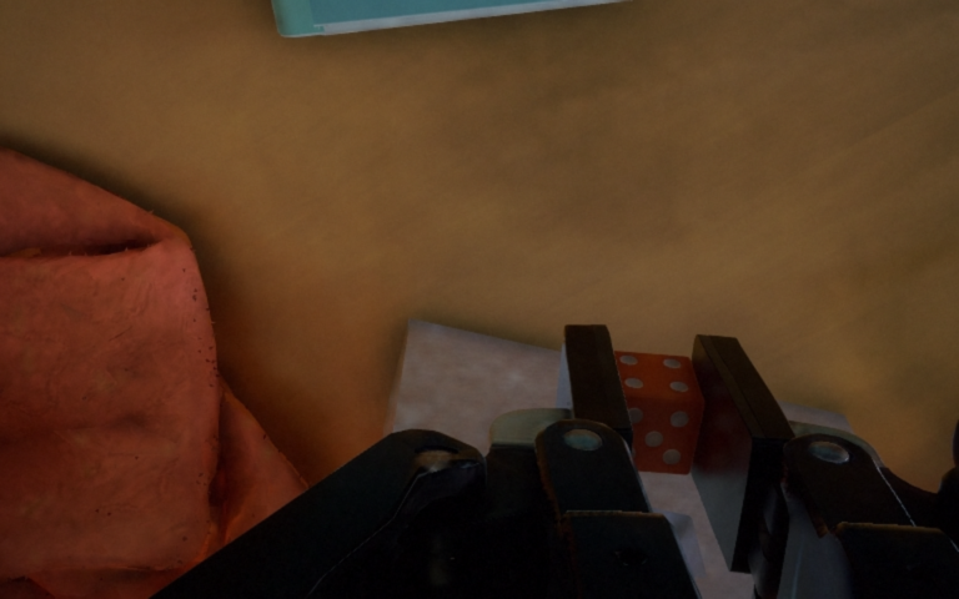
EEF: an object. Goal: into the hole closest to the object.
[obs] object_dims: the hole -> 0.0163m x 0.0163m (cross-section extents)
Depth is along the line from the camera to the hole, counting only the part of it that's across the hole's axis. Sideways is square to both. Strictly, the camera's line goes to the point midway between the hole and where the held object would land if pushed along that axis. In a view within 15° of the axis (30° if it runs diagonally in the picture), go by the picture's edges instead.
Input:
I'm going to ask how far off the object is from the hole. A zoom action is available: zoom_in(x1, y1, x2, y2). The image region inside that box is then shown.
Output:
zoom_in(460, 249, 810, 599)
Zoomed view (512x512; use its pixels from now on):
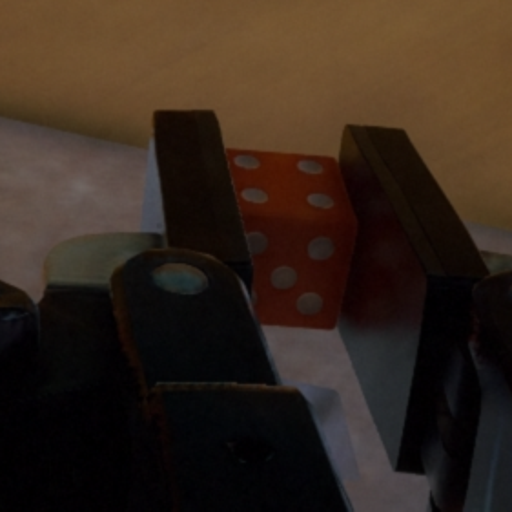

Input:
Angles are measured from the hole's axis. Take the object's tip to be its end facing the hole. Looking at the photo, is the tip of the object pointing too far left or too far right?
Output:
It's pointing too far right.

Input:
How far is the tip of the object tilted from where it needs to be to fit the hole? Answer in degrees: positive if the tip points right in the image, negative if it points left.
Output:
+9.0°

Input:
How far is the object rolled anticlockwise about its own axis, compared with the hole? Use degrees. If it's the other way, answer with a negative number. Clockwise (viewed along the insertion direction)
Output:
-0.1

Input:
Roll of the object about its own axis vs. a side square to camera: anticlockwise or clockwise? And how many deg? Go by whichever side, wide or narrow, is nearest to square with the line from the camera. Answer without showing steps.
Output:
anticlockwise, 13.3 degrees

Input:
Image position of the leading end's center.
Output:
[263, 290]

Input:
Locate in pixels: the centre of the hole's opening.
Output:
[286, 421]

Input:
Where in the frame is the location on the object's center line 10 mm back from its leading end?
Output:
[277, 217]

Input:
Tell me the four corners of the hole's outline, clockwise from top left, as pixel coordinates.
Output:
[215, 364], [338, 390], [362, 483], [228, 456]

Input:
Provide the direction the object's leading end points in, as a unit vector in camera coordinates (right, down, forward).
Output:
[-0.08, 0.89, 0.45]

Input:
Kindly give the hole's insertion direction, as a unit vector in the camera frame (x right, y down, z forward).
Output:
[-0.24, 0.85, 0.46]

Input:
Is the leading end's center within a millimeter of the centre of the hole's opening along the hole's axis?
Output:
no

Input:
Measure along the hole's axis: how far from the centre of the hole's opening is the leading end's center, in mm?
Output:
16.7 mm

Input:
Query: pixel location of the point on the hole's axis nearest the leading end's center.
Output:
[332, 314]

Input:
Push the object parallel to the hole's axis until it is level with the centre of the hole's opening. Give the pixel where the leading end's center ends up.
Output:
[220, 399]

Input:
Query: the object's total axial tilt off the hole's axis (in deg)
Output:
9.2 degrees
